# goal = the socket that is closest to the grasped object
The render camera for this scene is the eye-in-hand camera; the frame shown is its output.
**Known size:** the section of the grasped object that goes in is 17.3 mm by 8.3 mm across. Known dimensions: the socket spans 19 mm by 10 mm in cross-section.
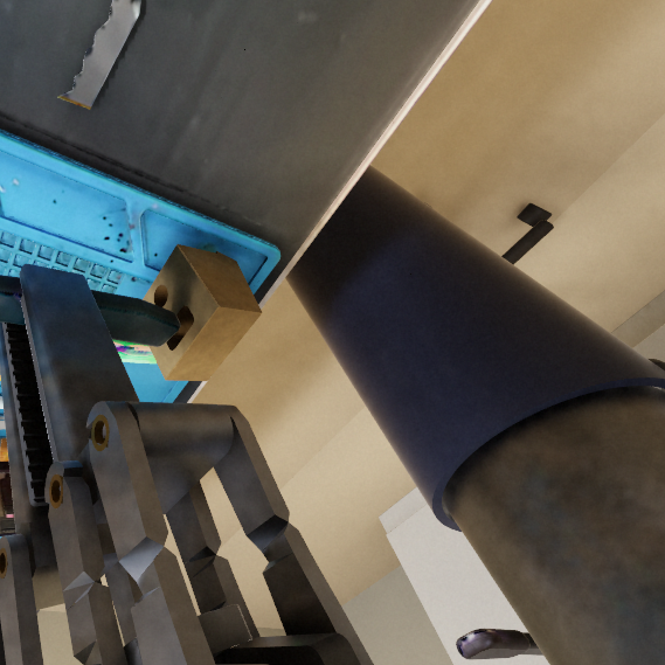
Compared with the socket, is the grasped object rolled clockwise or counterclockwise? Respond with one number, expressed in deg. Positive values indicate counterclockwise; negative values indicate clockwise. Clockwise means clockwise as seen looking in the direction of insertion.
-2

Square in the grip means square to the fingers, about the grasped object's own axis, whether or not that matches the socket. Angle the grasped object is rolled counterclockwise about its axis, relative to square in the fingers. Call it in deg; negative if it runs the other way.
-1

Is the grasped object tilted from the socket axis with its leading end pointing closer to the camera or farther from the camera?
closer

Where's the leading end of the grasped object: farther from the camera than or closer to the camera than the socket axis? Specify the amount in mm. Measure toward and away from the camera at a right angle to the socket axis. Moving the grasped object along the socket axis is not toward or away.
closer, 1.9 mm

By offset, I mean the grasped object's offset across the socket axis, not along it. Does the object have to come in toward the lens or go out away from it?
out

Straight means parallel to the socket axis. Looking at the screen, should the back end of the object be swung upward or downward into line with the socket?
downward

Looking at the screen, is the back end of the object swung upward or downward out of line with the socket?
upward

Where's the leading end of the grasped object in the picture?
(173, 328)

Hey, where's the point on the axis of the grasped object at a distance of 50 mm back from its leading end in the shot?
(53, 308)

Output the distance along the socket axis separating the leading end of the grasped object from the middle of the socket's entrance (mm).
3.9 mm

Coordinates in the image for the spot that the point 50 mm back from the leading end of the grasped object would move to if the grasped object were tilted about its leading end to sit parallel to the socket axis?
(54, 315)

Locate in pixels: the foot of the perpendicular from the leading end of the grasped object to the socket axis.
(170, 327)

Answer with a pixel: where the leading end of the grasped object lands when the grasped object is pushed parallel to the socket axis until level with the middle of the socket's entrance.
(181, 328)
